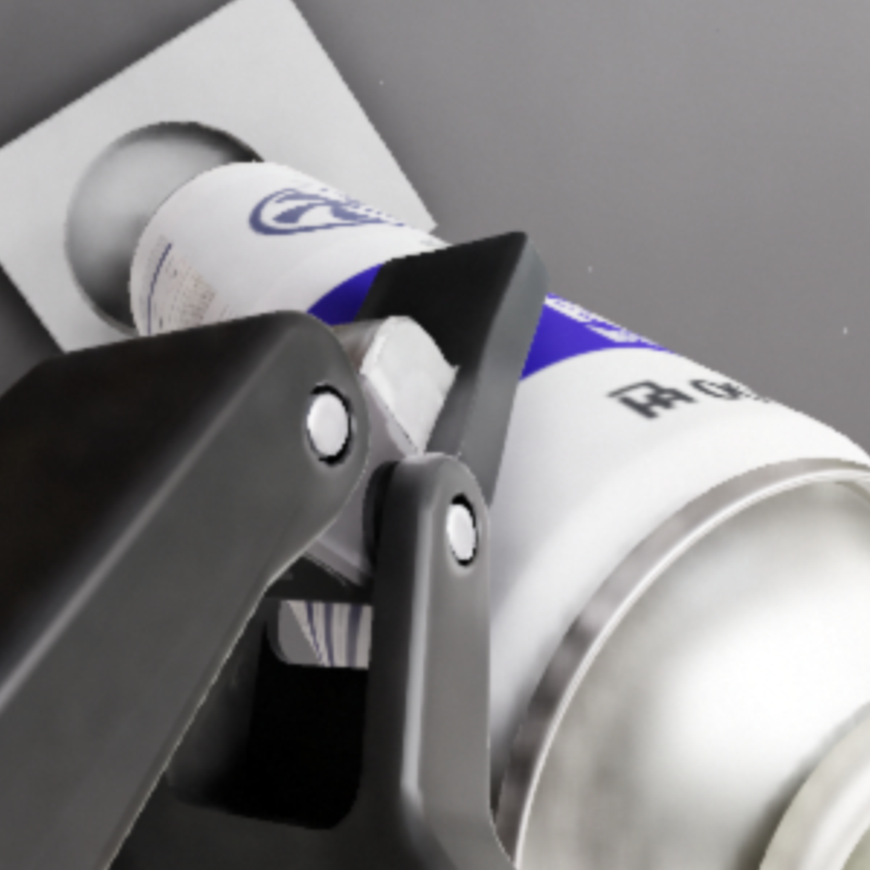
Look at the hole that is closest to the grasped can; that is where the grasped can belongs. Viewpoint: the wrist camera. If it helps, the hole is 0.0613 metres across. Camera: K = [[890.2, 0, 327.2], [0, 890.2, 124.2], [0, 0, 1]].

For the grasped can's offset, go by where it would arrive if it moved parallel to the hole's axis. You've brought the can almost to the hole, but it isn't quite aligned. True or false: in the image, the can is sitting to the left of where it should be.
False
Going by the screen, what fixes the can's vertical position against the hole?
Bring it higher
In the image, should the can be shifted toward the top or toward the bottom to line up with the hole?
Toward the top
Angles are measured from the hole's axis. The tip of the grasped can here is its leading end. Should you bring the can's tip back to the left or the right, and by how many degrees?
The right, 8°
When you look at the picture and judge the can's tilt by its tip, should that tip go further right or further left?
The tip should go further right.
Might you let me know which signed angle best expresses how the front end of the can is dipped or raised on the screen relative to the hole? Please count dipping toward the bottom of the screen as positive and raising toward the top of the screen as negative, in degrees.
-8°
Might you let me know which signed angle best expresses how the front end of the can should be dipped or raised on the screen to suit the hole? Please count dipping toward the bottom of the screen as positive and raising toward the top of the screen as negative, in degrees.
+8°
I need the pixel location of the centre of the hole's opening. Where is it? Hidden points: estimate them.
[179, 232]
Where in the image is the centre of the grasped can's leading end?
[241, 271]
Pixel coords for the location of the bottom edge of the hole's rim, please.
[178, 345]
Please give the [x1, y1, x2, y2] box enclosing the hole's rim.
[62, 120, 288, 344]
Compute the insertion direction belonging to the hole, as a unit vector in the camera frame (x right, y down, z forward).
[-0.25, 0.02, 0.97]
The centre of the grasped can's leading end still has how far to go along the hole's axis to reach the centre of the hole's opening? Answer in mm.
Can't tell exactly from nearly end-on: probably 4 to 30 mm. A look from the side would settle it.
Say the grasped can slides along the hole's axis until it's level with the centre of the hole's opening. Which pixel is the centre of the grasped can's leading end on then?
[233, 264]
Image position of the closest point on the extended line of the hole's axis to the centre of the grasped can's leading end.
[183, 237]
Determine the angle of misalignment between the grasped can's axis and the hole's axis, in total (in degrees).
11
